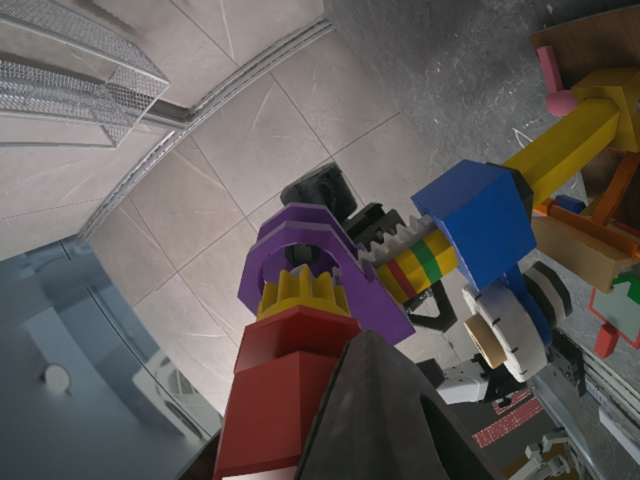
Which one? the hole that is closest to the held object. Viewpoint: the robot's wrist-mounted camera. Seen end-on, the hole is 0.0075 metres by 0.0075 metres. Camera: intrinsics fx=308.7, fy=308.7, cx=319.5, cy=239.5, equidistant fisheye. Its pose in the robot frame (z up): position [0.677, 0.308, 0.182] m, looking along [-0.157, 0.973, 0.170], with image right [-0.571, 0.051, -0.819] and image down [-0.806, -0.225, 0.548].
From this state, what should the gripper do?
Roll the held object 20.6° clockwise, as seen from its tail end. Then guide it straight in.
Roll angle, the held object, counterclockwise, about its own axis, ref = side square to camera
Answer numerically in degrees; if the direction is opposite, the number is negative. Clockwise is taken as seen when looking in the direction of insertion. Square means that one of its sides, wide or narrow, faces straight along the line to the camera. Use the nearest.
+25.6
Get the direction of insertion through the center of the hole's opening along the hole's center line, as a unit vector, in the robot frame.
[0.14, 0.99, 0.00]
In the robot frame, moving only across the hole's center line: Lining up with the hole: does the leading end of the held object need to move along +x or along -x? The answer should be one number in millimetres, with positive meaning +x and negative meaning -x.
+0.5
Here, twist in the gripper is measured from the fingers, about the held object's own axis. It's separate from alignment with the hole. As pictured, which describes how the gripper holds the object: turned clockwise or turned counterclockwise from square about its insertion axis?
It's held turned clockwise from square.
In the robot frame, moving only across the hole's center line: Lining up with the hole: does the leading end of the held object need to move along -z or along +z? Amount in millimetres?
0.0 mm
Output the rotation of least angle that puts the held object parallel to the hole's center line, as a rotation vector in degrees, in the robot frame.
[0, 0, 3]
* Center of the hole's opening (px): [302, 252]
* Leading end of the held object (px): [302, 270]
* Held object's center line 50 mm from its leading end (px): [305, 367]
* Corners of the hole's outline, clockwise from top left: [292, 244], [310, 242], [312, 259], [294, 261]
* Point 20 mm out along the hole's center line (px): [301, 272]
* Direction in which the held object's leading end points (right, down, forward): [-0.06, -0.37, 0.93]
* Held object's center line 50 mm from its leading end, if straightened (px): [298, 362]
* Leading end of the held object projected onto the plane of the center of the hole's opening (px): [303, 253]
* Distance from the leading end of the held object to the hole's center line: 0.5 mm
